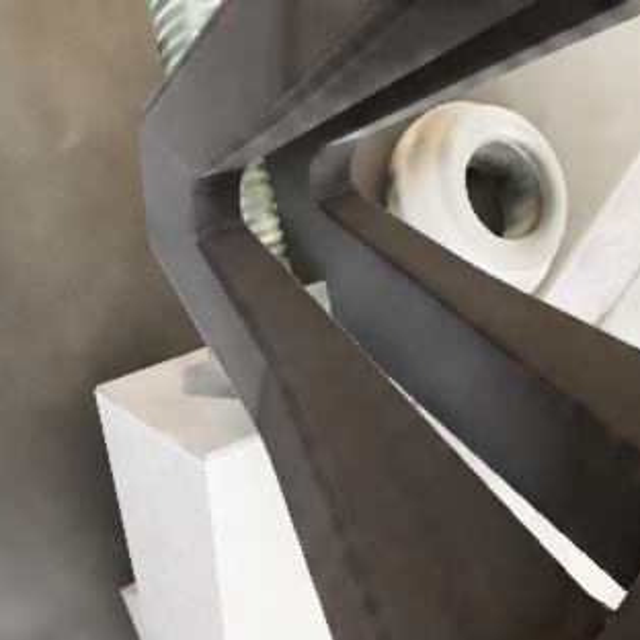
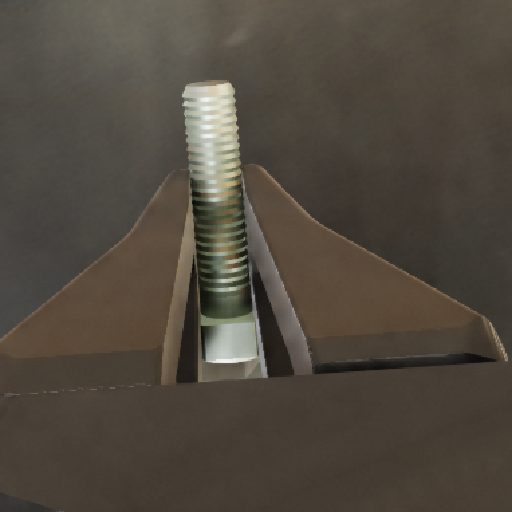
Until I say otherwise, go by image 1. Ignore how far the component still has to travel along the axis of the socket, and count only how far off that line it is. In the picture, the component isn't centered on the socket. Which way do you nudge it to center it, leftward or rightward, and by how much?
Leftward, 3.8 mm
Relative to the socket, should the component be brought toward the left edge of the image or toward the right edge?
It should be brought toward the left edge.
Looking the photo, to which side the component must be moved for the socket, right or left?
Left
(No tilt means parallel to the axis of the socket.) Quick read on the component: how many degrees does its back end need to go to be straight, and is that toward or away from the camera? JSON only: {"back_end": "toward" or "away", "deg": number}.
{"back_end": "toward", "deg": 13}
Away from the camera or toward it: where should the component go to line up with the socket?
Away from it
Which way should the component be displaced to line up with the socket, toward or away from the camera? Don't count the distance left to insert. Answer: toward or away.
away
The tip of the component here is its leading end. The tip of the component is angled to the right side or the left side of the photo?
It is angled to the right side.
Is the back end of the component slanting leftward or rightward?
It slants leftward.
